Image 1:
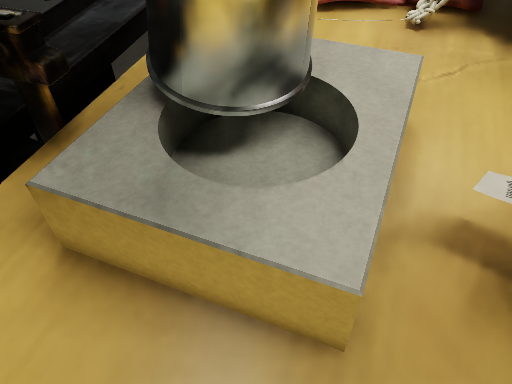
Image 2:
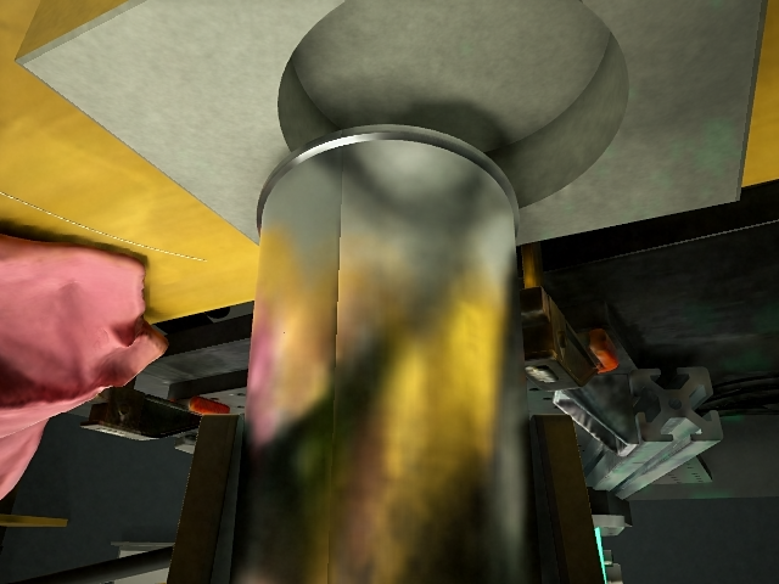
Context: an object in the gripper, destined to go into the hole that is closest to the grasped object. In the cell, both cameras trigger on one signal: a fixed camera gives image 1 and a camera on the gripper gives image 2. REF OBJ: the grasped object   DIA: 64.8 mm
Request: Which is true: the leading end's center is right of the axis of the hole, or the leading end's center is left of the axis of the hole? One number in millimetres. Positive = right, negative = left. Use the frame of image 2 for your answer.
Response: -13.6

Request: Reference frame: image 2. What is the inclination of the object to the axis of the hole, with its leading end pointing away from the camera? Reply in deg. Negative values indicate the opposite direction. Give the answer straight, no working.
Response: 9

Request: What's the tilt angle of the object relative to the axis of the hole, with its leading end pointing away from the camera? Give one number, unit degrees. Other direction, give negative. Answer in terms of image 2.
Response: 9

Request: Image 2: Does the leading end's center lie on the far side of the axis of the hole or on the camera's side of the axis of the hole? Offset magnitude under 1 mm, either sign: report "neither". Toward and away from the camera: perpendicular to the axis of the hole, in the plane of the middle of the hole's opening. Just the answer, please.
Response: far side

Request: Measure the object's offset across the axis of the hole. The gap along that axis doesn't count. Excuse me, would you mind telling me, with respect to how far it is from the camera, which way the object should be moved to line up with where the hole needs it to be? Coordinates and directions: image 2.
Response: Nearer the camera

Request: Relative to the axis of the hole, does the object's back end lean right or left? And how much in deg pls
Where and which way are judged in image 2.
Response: right, 1°
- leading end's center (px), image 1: (230,59)
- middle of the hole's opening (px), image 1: (257,116)
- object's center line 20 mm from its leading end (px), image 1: (232,11)
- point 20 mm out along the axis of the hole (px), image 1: (257,64)
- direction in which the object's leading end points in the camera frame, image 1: [-0.08, 0.59, 0.80]
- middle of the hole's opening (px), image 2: (447,129)
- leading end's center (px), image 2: (387,229)
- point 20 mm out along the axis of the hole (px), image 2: (450,209)
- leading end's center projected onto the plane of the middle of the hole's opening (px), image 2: (388,209)
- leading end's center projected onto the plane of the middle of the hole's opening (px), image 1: (231,73)

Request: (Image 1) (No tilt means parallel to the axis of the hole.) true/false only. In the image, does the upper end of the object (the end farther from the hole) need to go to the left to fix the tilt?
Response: true

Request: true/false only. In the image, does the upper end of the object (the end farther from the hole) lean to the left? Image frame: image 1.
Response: false
